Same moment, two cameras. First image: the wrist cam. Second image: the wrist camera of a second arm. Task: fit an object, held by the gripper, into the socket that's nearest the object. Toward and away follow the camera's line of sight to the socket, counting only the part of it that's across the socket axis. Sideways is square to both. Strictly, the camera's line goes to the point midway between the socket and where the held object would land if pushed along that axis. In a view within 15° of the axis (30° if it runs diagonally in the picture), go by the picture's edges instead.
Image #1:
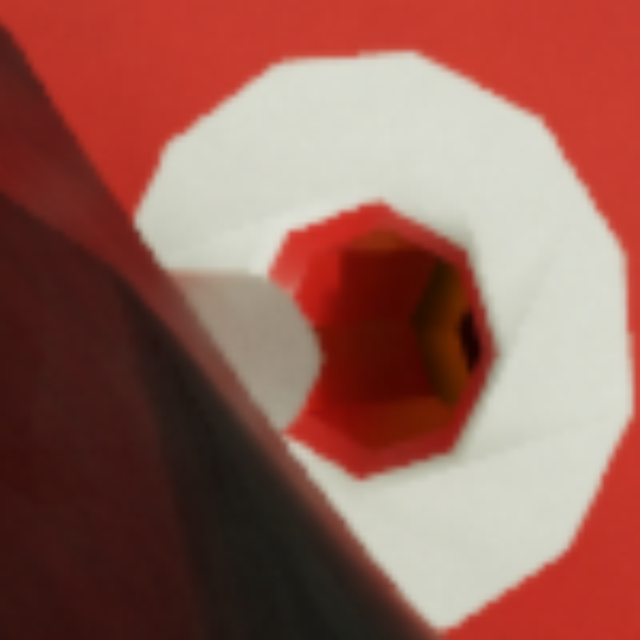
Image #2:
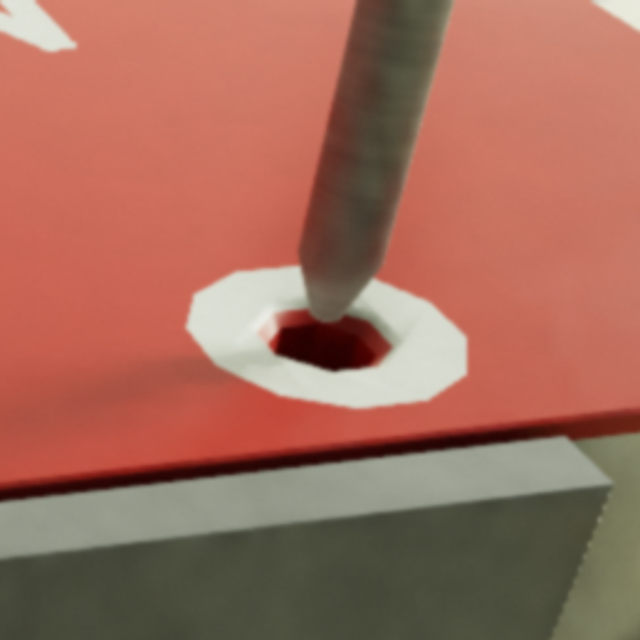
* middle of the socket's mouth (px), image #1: x=361, y=340
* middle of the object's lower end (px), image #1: x=296, y=355
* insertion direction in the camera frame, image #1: [0.50, 0.09, 0.86]
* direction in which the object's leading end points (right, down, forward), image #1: [0.48, 0.11, 0.87]
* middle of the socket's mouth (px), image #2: x=326, y=332
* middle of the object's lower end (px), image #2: x=324, y=317
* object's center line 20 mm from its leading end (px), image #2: x=392, y=49
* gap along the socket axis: 2.1 mm
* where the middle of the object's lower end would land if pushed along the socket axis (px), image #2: x=318, y=342
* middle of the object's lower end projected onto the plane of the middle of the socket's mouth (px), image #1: x=321, y=353
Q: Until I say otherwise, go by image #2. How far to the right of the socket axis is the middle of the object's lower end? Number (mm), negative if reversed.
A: -0.3
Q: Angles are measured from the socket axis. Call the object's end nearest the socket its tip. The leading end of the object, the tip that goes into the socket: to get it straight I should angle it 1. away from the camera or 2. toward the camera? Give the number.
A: 1
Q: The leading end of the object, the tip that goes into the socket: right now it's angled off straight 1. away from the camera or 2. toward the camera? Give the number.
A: 2
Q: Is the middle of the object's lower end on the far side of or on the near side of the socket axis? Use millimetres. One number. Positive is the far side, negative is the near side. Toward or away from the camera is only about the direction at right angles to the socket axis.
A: -1.6
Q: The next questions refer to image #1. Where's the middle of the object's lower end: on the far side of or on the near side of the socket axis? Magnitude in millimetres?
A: far side, 1.6 mm
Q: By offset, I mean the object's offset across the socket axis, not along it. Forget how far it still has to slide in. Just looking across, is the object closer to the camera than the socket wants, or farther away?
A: farther away
